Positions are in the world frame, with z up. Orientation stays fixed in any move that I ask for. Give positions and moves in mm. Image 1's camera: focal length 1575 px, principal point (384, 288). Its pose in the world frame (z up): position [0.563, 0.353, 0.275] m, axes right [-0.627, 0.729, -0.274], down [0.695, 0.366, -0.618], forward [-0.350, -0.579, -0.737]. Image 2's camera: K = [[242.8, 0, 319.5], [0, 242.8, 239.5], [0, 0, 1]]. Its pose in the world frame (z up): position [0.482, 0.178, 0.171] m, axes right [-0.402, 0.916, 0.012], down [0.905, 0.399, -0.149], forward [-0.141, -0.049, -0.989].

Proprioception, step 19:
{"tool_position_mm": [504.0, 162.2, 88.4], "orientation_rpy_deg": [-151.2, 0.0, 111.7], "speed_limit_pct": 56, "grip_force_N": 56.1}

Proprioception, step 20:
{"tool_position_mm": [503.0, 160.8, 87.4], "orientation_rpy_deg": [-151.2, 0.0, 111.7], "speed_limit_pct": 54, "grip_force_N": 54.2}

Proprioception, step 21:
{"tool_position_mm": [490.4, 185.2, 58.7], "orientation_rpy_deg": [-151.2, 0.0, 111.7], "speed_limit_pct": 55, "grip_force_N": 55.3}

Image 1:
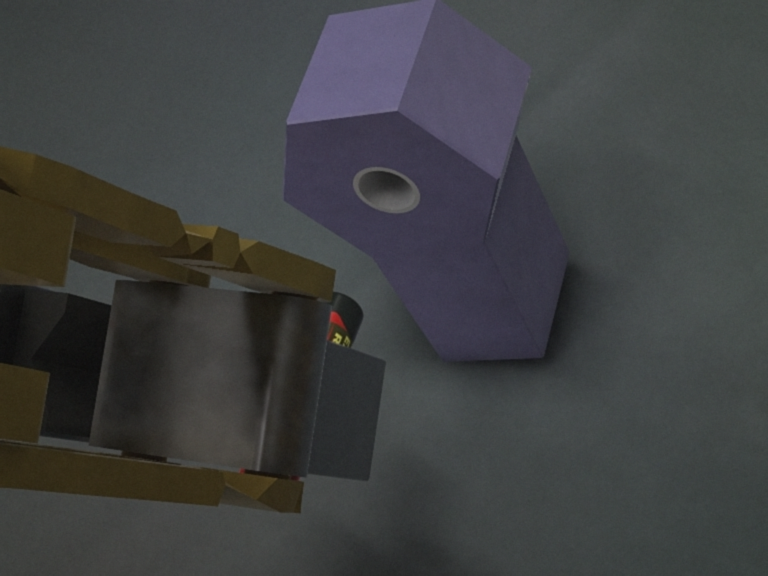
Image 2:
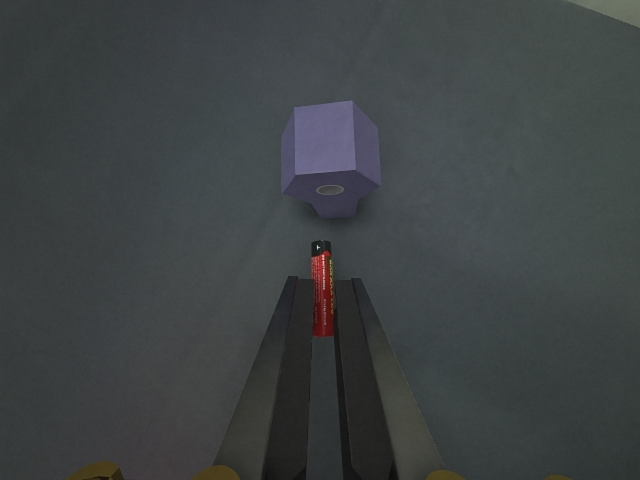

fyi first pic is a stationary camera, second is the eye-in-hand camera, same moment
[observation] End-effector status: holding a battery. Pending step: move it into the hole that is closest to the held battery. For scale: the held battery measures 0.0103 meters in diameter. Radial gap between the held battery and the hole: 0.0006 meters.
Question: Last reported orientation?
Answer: [-151.2, 0.0, 111.7]
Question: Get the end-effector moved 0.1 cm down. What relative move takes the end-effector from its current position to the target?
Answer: [0.0, 0.0, -1.0]
